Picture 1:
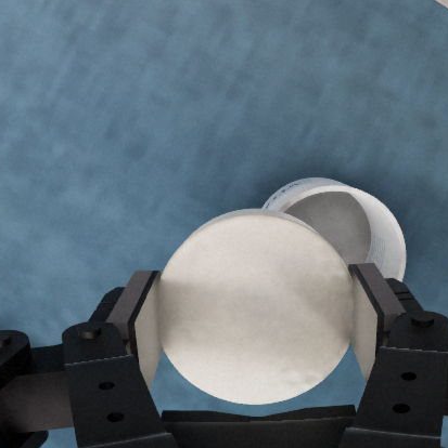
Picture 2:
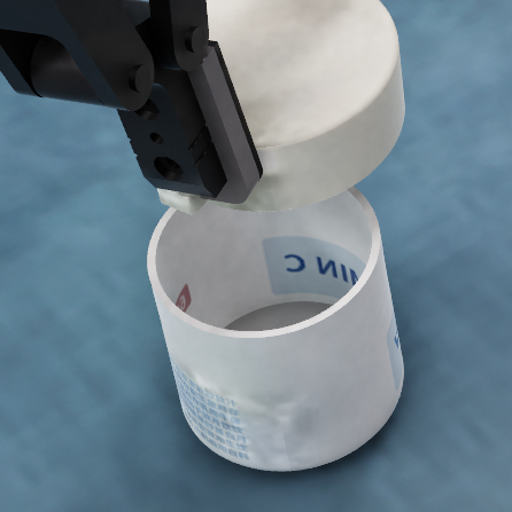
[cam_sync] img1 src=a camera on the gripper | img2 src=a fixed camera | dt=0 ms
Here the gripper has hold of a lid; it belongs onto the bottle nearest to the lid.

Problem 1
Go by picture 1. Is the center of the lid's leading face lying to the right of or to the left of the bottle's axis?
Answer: left

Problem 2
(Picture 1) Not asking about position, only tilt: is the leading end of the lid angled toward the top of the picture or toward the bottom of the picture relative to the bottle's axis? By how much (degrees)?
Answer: 1.3° up

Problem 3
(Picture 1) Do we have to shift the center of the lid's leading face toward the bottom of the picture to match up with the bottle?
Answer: no

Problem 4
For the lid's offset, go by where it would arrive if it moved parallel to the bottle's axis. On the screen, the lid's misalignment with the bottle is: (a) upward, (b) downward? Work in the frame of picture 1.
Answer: (b) downward

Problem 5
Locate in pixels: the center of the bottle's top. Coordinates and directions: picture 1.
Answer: (333, 261)

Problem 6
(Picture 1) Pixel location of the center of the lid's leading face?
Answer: (255, 295)

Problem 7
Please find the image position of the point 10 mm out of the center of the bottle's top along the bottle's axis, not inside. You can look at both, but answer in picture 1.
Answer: (338, 268)

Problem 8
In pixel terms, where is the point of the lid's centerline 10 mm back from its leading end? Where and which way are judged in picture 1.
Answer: (255, 305)

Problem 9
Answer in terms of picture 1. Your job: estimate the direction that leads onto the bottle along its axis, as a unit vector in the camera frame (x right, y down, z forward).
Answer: [0.01, -0.01, 1.00]

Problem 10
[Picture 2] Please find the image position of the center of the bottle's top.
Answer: (263, 247)

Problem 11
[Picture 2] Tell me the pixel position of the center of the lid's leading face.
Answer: (278, 121)

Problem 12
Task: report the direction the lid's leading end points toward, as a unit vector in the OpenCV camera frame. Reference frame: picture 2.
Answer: [0.14, 0.66, 0.74]

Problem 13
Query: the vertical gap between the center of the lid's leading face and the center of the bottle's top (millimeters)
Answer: 10

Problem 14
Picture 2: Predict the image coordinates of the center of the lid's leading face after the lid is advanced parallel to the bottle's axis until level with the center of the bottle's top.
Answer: (285, 155)

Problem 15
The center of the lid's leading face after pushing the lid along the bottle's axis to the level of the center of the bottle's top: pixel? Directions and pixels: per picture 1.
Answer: (254, 287)
